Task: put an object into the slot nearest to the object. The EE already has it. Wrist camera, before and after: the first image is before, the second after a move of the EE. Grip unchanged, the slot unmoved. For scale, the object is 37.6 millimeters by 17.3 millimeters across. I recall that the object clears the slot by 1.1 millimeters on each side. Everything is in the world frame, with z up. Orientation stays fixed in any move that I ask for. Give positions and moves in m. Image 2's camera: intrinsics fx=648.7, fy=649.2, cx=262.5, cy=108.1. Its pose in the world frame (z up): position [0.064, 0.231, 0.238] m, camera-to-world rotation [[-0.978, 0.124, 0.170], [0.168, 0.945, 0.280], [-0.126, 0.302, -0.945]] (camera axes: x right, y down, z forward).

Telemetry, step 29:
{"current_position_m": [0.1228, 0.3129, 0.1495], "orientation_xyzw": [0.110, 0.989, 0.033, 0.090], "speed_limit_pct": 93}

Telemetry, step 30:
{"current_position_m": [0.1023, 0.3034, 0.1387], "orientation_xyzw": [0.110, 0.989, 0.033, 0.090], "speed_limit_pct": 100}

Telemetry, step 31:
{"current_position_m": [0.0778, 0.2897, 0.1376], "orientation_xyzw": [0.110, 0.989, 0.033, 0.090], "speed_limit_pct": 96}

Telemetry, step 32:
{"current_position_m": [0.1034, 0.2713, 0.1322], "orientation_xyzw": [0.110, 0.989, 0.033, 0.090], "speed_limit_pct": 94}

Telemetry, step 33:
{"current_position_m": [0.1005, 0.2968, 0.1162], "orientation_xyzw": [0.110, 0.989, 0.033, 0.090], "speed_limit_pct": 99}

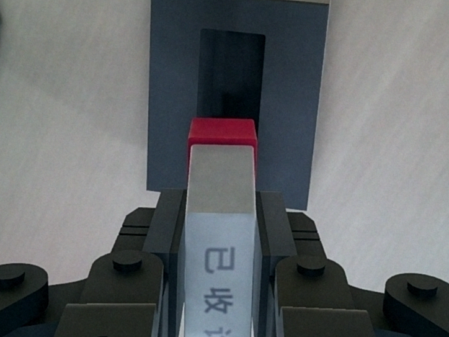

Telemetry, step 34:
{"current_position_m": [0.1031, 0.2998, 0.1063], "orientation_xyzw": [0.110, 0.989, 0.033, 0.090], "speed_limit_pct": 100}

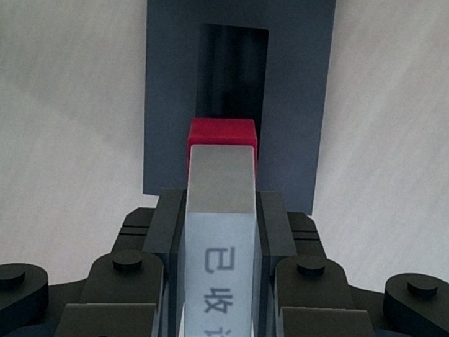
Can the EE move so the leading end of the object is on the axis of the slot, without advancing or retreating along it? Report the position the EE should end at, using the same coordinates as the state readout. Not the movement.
[0.0974, 0.2764, 0.1063]

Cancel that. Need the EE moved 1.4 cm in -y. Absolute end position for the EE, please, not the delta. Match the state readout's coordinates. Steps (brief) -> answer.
Now at [0.1031, 0.2998, 0.1063]
Move by [0.0000, -0.0140, 0.0000]
x: 0.1031 + 0.0000 = 0.1031
y: 0.2998 - 0.0140 = 0.2858
z: 0.1063 + 0.0000 = 0.1063
Final answer: [0.1031, 0.2858, 0.1063]
